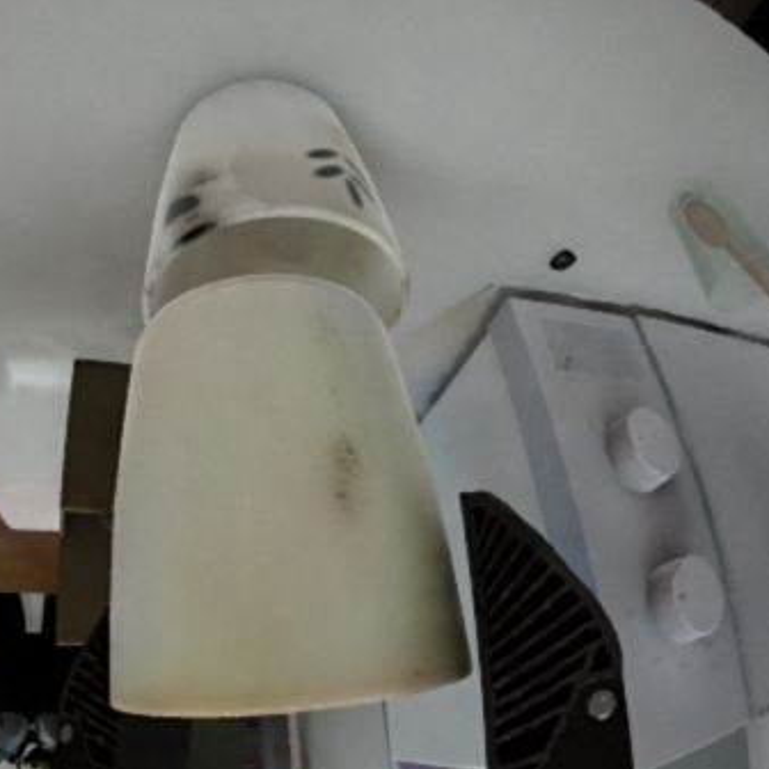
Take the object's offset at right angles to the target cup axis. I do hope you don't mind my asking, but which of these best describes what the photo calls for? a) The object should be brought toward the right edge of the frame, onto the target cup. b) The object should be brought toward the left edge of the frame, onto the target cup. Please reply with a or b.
a
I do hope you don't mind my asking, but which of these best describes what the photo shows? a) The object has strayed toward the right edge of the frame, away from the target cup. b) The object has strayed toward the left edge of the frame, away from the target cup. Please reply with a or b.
b
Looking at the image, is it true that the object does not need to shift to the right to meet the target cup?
No
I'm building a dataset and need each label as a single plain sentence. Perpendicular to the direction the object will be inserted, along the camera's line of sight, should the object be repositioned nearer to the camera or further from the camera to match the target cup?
It should be repositioned further from the camera.
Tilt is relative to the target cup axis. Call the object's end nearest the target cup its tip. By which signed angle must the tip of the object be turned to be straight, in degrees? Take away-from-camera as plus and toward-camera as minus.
+5°
